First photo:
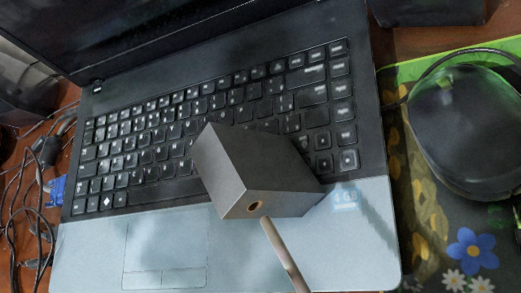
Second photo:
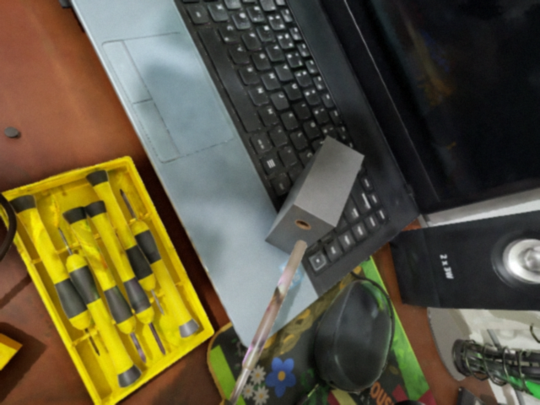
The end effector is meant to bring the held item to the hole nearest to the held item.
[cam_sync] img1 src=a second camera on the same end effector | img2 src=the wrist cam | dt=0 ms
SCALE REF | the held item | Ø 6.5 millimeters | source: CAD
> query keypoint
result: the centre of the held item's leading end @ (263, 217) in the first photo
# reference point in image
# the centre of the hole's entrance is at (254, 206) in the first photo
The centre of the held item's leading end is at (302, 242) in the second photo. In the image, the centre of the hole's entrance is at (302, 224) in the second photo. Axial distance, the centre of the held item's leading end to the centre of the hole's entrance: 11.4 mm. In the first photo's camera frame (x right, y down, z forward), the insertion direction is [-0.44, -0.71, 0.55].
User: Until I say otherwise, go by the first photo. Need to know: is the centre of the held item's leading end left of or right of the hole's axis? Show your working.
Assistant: Leading end at (263, 217), hole at (254, 206)
Gap along the axis ≈ 11.4 mm
Pushed straight in, it lands at (255, 202)
Its miss has a component of 2.5 px right
Scale that way ≈ 1.68 px/mm
Offset = 2.5 / 1.68 = 1.5 mm
Answer: Right

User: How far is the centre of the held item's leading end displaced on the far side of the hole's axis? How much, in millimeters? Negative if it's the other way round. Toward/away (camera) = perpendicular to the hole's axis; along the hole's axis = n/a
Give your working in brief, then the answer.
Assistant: The first photo: leading end at (263, 217), hole at (254, 206)
The second photo: leading end at (302, 242), hole at (302, 224)
Let g be the gap along the axis, d the offset away from the first photo's camera, and s the offset to the right in the first photo
s ≈ 1.5 mm
In the first photo it looks 8.3 mm out along the axis: 0.9 g + 0.45 d = 8.3
In the second photo it looks 4.2 mm across the axis (right is positive): -0.73 d + 0.68 s = 4.2
Solving: g = 11.4 mm, d = -4.4 mm
Answer: -4.4

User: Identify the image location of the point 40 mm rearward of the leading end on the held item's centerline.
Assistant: (297, 279)

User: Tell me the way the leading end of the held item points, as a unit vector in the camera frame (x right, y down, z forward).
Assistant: [-0.43, -0.70, 0.56]

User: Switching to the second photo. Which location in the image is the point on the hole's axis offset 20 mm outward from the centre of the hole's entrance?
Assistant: (289, 252)

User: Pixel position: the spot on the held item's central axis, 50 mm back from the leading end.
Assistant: (266, 323)

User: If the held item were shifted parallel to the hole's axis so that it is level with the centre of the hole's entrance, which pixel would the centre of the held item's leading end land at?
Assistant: (309, 226)
